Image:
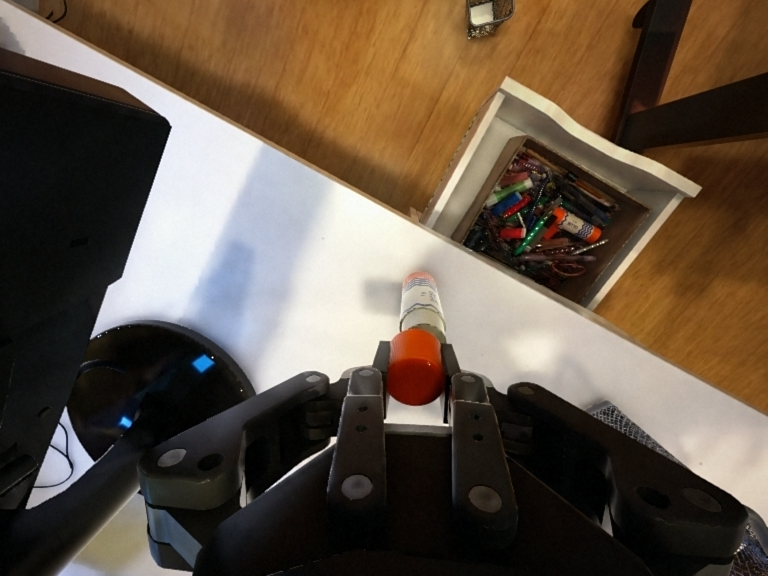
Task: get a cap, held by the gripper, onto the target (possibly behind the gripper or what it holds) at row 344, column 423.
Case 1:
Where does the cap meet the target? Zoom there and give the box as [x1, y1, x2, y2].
[320, 280, 440, 400]
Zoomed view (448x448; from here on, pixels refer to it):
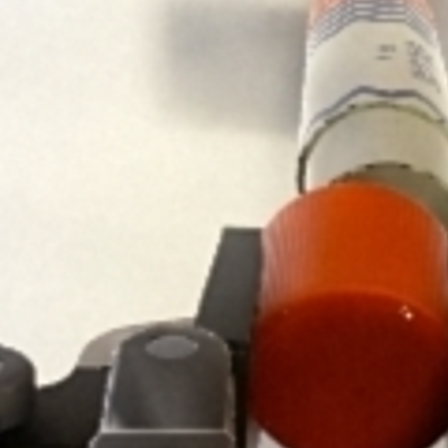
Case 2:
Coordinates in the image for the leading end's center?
(354, 268)
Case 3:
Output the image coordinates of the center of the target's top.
(387, 239)
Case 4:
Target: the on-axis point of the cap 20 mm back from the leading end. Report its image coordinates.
(352, 363)
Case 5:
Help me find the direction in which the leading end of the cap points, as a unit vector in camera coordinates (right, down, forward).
[0.10, -0.39, 0.92]
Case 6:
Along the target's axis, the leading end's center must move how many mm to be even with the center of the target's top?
5 mm
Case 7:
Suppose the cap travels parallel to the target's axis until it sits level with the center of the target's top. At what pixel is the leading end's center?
(353, 251)
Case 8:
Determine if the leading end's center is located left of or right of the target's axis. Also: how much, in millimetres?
Left, 5 mm
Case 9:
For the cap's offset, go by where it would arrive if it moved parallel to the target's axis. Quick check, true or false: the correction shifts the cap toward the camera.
True
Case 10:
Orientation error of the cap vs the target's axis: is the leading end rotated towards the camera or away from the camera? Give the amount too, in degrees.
Towards, 5 degrees
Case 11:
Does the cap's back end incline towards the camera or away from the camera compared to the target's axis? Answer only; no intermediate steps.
Away
